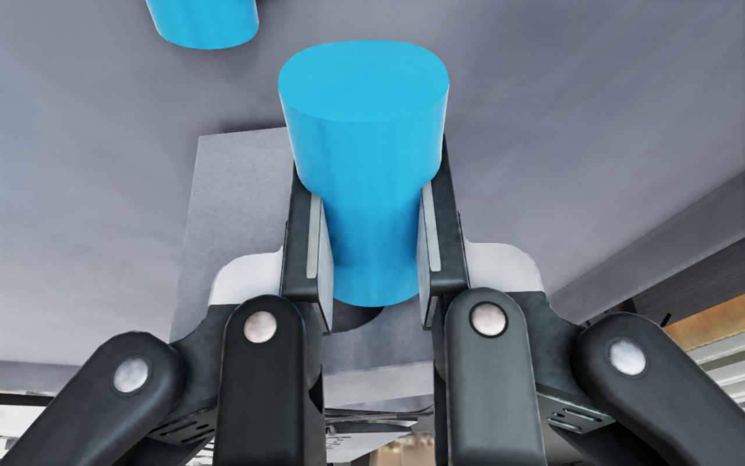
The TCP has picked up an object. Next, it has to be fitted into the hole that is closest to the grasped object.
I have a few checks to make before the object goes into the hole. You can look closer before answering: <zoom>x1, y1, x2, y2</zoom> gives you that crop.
<zoom>220, 50, 610, 440</zoom>
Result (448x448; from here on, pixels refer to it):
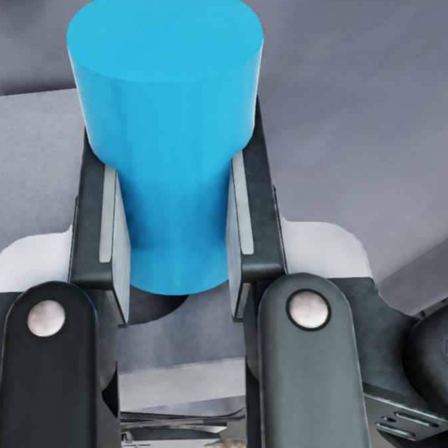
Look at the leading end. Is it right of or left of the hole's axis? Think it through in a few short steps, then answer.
Leading end at (177, 249), hole at (131, 278)
Gap along the axis ≈ 12.1 mm
Pushed straight in, it lands at (178, 271)
Its miss has a component of 47.8 px right
Scale that way ≈ 3.93 px/mm
Offset = 47.8 / 3.93 = 12.2 mm
Final answer: right
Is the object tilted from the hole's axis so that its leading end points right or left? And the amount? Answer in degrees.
left, 2°
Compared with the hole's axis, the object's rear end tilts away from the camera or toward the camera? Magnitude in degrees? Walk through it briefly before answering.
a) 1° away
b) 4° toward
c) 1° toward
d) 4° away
If it were straight, the object would be seen about 29° from end-on
It's seen about 33° from end-on
Its rear end leans 33 - 29 = 4° away from the camera, so its leading end points toward the camera
Final answer: d
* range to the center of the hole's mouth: 12.8 cm
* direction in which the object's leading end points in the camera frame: [0.01, 0.61, 0.79]
